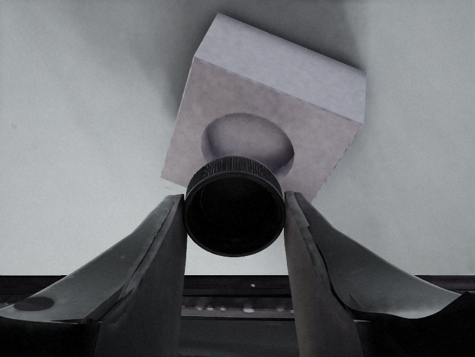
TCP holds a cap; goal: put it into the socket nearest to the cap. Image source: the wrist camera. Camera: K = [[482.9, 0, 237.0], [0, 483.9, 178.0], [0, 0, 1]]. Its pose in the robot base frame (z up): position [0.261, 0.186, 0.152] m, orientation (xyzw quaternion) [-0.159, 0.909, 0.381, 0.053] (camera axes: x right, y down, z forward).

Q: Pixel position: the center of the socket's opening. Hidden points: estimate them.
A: [246, 152]
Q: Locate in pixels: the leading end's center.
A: [234, 194]
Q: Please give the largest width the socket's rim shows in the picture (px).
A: 95 px
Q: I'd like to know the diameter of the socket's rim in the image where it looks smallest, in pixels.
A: 71 px
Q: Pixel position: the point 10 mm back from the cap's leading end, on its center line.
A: [234, 212]
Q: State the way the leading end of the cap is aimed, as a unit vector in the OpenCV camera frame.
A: [-0.01, -0.52, 0.85]
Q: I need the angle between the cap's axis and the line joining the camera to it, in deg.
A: 33.3°
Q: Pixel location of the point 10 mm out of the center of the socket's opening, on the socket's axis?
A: [240, 171]
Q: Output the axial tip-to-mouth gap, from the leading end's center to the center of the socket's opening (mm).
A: 18.7 mm
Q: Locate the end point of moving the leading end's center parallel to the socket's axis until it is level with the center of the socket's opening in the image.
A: [246, 155]
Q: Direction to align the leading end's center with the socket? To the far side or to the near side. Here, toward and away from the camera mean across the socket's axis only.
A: Near side
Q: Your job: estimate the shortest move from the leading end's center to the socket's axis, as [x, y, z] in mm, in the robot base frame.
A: [0.3, -1.6, 0.0]
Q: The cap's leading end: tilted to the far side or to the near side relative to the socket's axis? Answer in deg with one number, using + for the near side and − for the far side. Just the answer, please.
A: -15.1
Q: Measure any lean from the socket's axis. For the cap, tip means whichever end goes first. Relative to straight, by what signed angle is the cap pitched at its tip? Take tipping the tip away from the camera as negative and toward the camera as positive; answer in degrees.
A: -15.1°
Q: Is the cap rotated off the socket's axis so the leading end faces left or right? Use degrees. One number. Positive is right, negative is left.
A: -9.5
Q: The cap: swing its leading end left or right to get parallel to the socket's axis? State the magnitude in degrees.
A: Right, 9.5°
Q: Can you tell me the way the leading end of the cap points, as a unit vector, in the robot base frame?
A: [0.16, 0.26, -0.95]
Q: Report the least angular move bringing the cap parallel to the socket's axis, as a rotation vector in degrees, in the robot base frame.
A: [-15, 9, 0]
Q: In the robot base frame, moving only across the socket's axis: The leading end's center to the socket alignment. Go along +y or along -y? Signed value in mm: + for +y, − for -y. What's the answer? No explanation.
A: -1.6
